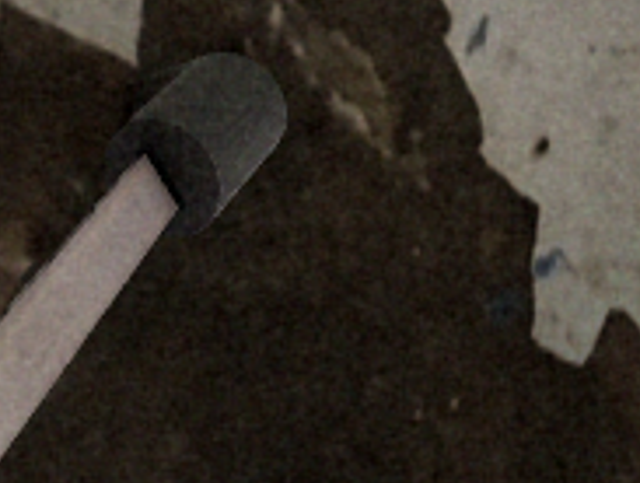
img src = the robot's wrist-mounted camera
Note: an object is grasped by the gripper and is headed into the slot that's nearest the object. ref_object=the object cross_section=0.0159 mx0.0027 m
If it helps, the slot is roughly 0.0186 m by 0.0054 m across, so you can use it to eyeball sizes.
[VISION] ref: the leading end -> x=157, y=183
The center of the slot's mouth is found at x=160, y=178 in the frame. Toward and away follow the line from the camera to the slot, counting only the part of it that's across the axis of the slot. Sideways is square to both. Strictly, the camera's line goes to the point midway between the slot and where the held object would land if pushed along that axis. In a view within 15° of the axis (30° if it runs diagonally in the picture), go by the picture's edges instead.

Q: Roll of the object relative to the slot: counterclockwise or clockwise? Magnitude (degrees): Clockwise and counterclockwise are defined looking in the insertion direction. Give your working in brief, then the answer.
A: Across its leading end, its midline runs from x=140, y=155 to x=174, y=210
Matched to the slot, that would run from x=141, y=155 to x=172, y=210
So it's rolled about 2° counterclockwise
=> Counterclockwise, 2 deg

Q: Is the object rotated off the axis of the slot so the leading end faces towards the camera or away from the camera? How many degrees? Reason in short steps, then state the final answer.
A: If it were straight, the object would be seen about 36° from end-on
It's seen about 28° from end-on
Its back end leans 36 - 28 = 8° towards the camera, so its leading end points away from the camera
=> Away, 8 deg

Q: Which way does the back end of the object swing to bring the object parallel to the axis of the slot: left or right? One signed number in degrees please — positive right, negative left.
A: -3

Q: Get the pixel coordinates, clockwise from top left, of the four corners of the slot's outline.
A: x=134, y=150, x=150, y=143, x=186, y=207, x=170, y=214

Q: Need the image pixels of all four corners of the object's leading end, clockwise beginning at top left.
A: x=136, y=158, x=145, y=153, x=178, y=208, x=169, y=212

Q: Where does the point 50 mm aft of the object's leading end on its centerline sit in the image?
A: x=88, y=270

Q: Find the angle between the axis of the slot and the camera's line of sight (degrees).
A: 36 deg

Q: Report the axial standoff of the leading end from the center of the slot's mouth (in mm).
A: 2.2 mm

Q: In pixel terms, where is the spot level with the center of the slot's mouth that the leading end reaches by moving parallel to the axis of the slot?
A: x=160, y=179

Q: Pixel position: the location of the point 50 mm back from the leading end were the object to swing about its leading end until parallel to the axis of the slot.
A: x=61, y=280
